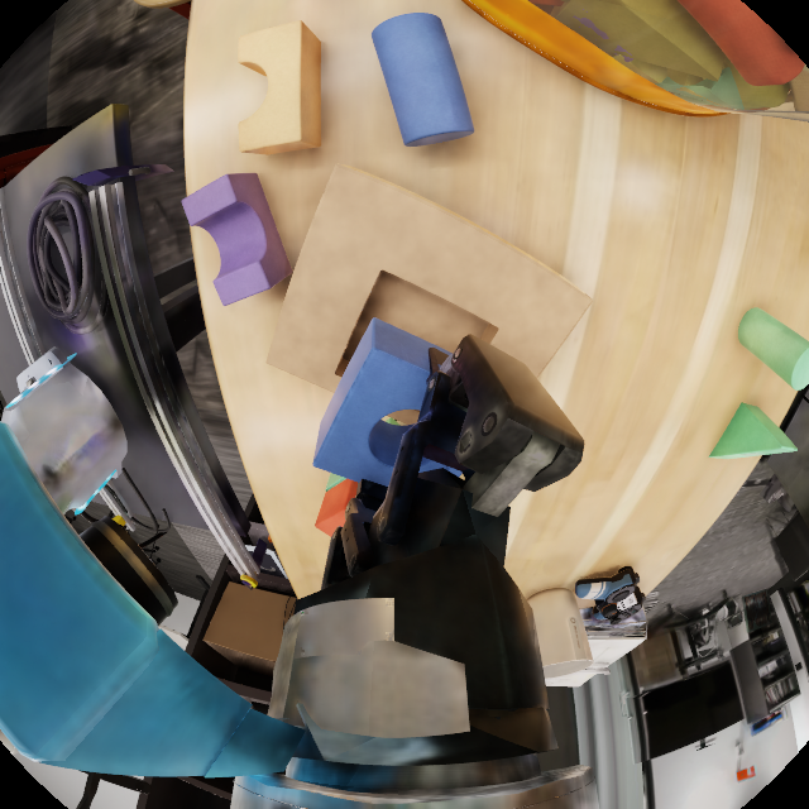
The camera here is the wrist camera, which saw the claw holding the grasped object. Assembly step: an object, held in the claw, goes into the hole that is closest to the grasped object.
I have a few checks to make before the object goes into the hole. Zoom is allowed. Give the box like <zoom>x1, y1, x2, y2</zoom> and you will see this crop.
<zoom>210, 180, 590, 560</zoom>
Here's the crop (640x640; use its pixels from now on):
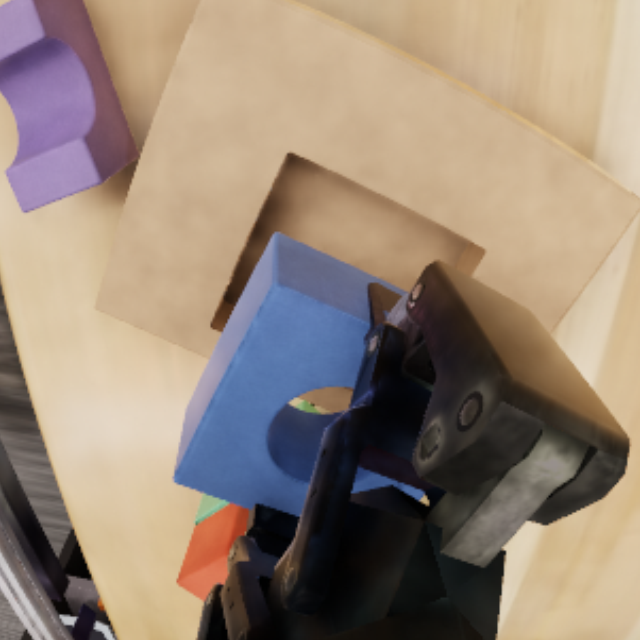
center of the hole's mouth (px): [341, 289]
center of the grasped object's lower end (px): [326, 368]
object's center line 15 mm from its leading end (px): [329, 394]
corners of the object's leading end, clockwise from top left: [274, 228], [477, 325], [366, 475], [184, 410]
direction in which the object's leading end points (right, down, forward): [-0.07, -0.56, 0.82]
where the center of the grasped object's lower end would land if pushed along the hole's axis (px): [332, 332]

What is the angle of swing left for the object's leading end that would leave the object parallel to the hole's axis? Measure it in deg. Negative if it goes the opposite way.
-8.3

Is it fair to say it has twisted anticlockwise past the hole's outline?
No

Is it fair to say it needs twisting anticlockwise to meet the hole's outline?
Yes

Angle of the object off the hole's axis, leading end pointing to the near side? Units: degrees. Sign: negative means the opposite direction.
-1.1

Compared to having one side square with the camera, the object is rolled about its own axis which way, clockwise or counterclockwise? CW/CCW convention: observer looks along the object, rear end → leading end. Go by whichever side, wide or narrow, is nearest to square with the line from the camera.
clockwise

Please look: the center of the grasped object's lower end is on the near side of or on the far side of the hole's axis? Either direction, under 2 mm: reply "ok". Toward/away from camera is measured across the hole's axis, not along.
far side

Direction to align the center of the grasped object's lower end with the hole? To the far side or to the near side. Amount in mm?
18.2 mm to the near side
